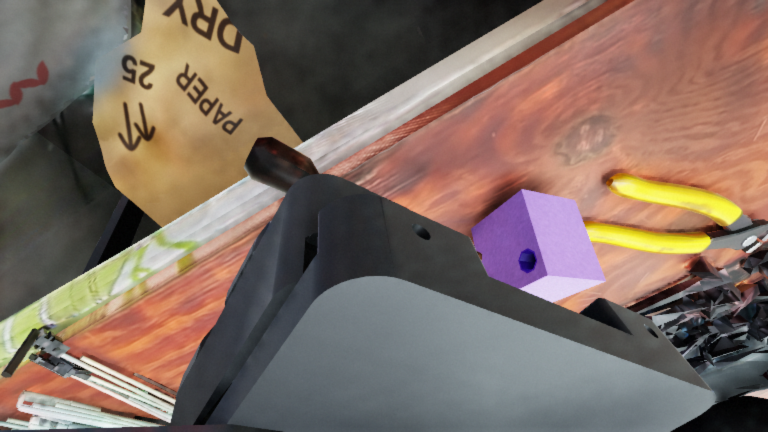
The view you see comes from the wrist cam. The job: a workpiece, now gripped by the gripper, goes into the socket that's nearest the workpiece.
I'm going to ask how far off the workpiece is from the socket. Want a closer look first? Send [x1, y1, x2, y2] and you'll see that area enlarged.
[450, 210, 560, 320]
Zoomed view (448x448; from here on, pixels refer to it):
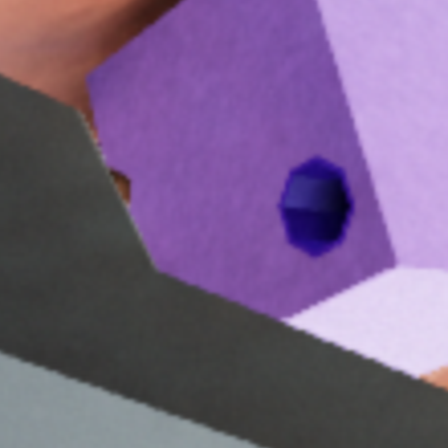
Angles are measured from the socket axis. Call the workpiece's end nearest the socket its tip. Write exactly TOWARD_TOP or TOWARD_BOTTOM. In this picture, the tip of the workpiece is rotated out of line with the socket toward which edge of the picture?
TOWARD_BOTTOM
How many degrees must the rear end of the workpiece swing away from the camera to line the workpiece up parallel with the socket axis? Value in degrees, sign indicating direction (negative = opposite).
-3
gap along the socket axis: 28.4 mm
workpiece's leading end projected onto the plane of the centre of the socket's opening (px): (310, 226)
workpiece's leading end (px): (108, 203)
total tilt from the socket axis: 17°
